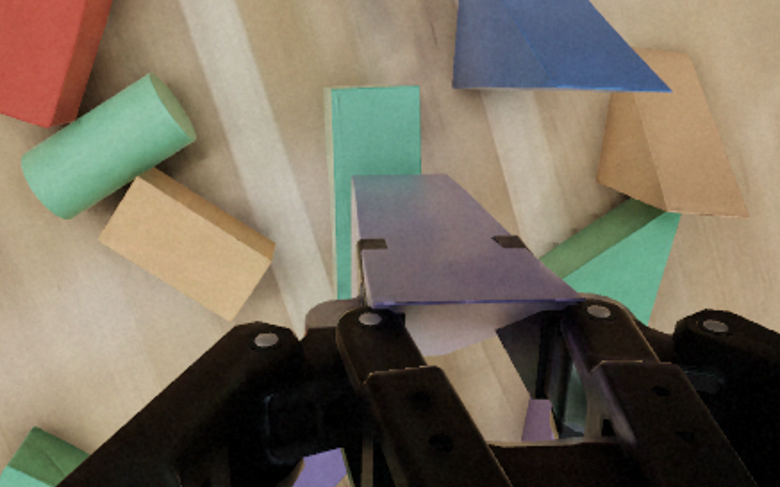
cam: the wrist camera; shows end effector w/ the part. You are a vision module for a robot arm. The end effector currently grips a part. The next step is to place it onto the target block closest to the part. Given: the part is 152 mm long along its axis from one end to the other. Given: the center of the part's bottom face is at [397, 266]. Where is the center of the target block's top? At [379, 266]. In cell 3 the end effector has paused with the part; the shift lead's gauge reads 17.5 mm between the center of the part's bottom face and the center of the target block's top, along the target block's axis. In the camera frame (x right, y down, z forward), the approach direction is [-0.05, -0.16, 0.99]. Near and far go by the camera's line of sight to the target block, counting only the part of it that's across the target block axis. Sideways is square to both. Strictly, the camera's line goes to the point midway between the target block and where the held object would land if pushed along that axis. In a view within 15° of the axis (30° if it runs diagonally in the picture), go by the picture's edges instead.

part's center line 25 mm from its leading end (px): [406, 285]
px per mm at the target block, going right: 2.4
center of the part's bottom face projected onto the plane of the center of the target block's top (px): [392, 255]
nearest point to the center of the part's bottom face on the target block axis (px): [384, 278]
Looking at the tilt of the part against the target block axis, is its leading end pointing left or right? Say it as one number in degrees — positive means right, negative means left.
0.9
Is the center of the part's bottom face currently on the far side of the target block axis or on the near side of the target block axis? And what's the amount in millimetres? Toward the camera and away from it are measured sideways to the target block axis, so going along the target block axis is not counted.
near side, 2.2 mm
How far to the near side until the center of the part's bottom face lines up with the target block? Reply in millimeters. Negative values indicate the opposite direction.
-2.2
